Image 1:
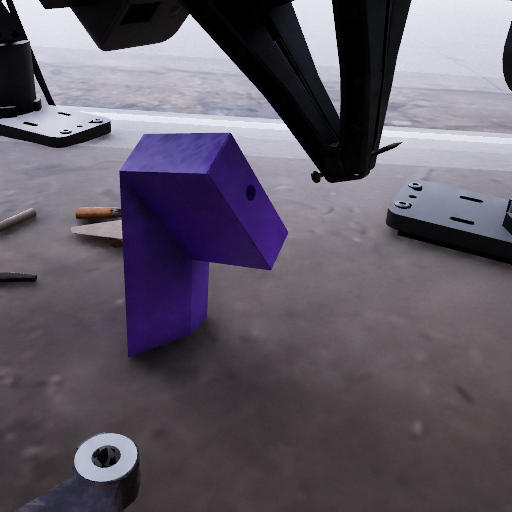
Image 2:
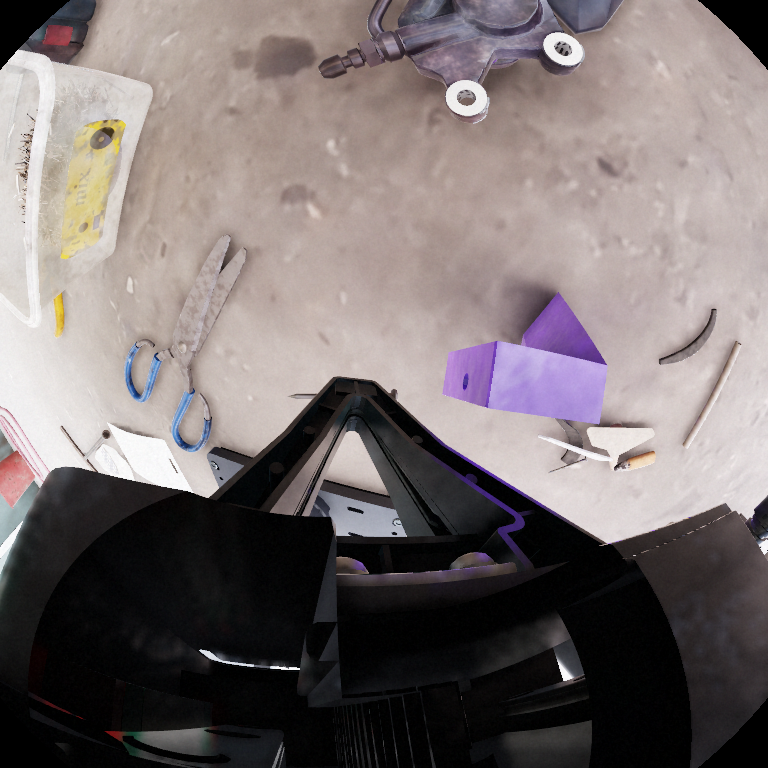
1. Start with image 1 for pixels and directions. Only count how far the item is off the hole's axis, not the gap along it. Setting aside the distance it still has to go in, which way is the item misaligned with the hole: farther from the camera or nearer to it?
Farther

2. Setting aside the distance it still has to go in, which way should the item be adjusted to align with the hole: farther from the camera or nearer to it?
Nearer

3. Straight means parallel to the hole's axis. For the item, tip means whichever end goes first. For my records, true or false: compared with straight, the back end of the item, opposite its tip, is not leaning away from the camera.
True

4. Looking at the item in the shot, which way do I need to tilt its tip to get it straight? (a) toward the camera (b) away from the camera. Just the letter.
a

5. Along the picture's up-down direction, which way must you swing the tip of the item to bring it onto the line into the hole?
Upward

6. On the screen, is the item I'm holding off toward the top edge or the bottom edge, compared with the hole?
top

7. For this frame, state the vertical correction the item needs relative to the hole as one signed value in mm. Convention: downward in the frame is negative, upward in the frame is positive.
-6.1 mm
